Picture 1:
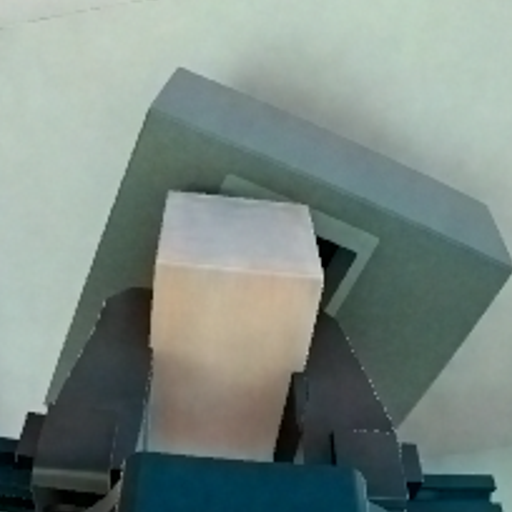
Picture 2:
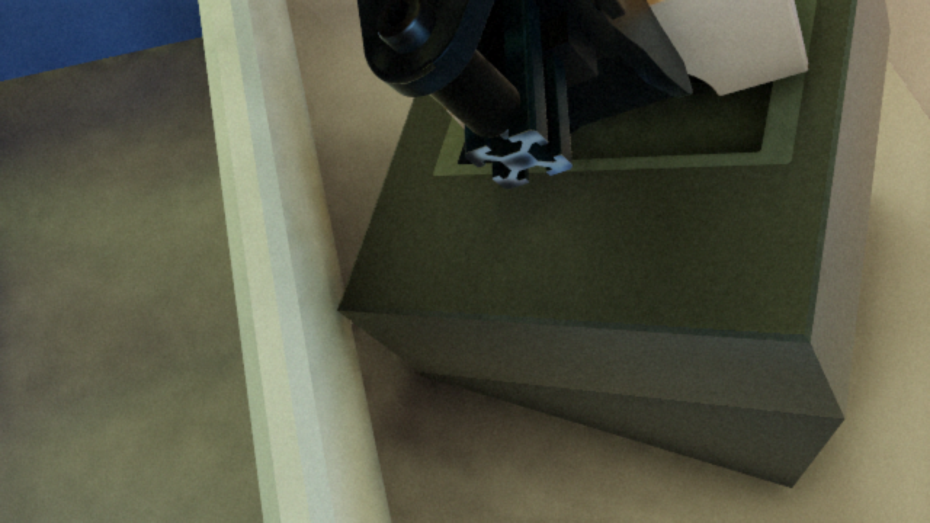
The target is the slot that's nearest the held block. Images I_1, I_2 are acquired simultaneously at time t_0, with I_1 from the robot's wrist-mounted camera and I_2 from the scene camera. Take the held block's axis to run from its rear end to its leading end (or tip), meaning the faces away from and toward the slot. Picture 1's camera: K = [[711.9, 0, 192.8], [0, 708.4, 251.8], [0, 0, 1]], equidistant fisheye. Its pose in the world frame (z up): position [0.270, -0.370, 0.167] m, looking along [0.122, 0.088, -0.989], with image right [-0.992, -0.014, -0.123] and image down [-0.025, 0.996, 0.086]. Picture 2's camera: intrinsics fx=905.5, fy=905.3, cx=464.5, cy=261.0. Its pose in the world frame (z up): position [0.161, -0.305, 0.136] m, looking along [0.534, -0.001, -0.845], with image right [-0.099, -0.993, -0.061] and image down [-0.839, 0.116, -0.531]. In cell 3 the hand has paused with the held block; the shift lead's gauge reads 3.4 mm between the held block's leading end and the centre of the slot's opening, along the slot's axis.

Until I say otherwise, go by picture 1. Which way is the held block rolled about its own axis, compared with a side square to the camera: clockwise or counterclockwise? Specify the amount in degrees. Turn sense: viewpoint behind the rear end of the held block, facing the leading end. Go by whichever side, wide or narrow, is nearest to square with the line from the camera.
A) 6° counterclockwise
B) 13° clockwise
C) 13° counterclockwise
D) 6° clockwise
D
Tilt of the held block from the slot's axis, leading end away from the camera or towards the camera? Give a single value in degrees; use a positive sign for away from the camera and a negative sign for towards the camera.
+1
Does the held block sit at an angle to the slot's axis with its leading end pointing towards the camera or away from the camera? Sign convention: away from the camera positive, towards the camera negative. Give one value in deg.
+1
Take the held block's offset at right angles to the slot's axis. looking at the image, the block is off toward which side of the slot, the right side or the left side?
the left side
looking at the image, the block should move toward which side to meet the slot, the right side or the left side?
the right side
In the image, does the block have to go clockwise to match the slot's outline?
Yes.
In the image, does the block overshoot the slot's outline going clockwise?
No.
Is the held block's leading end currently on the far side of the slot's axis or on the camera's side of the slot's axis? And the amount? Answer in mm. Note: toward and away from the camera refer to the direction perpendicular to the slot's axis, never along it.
Camera's side, 5.6 mm
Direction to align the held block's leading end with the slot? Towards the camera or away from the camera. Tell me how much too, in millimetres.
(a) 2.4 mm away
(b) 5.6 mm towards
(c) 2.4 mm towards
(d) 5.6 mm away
d
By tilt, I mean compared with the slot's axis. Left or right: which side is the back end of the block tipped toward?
Right
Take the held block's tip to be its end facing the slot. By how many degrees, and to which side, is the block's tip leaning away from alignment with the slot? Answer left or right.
7 degrees, left
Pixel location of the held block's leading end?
(222, 316)
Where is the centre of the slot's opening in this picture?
(239, 331)
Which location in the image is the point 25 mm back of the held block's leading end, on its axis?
(221, 388)
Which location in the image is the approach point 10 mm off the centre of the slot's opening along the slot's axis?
(234, 357)
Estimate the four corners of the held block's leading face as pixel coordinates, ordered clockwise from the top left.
(168, 189), (308, 204), (265, 418), (150, 408)
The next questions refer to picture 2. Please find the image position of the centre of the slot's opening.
(610, 93)
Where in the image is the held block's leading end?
(632, 56)
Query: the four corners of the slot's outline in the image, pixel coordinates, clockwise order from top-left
(495, 48), (785, 12), (760, 152), (456, 164)
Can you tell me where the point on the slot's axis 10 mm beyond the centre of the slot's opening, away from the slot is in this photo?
(592, 60)
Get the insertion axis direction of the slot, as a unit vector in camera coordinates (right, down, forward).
[0.47, 0.47, 0.75]
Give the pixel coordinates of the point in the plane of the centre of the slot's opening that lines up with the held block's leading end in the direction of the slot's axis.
(637, 67)
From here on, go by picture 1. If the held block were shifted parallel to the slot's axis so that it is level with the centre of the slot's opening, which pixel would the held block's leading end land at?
(224, 308)
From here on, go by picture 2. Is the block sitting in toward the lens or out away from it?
out
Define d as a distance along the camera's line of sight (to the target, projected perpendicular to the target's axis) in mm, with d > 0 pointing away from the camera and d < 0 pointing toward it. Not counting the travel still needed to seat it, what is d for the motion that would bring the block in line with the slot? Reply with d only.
-2.4
